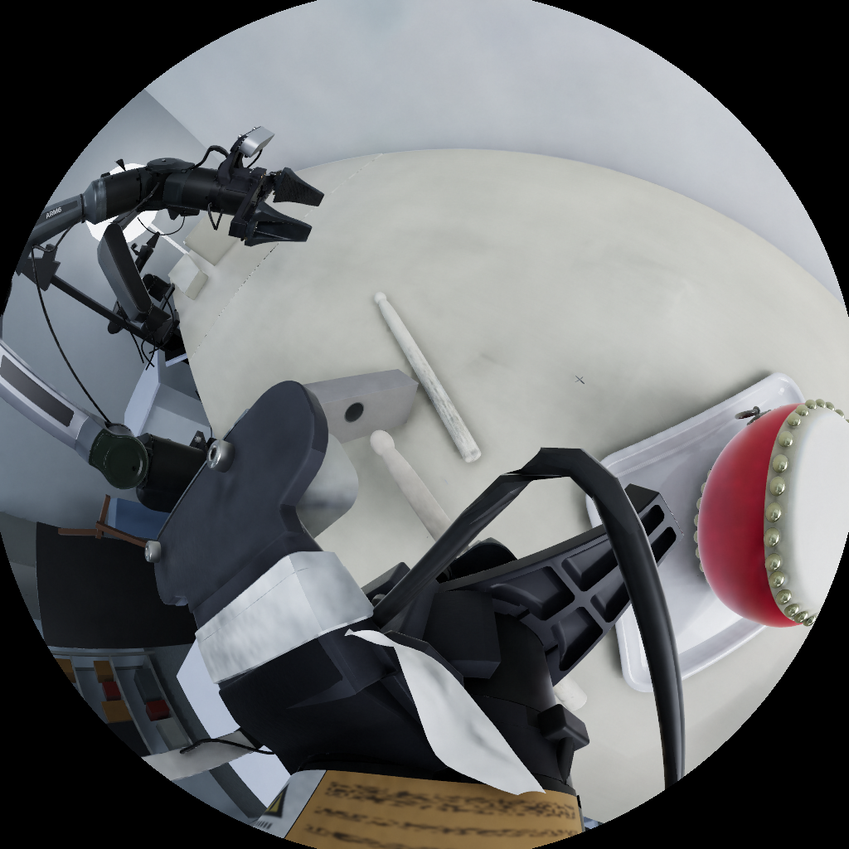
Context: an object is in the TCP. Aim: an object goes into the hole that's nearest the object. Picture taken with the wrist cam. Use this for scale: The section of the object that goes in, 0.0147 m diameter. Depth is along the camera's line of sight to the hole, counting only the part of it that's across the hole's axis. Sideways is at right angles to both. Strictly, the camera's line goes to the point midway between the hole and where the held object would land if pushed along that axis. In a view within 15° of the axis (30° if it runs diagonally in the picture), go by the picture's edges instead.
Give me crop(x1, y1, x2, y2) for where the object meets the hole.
crop(310, 360, 440, 490)
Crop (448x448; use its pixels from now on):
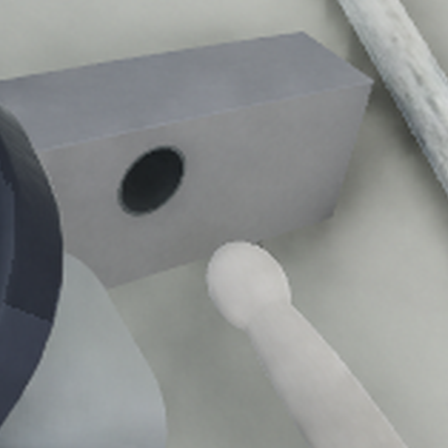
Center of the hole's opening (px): (152,181)
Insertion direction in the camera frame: [-0.69, -0.55, 0.48]
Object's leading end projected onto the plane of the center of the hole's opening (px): (153,182)

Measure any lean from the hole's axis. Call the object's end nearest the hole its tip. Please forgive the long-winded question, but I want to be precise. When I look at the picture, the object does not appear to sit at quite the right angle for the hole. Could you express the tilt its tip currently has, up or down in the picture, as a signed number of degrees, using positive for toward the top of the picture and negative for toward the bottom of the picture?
+12°
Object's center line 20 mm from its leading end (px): (275,328)
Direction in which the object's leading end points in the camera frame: [-0.56, -0.73, 0.40]
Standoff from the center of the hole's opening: 24.8 mm
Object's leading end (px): (223,249)
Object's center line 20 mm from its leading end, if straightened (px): (288,309)

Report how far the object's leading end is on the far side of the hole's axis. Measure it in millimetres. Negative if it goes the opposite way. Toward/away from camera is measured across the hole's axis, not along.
+0.5
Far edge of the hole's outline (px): (169,197)
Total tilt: 13°
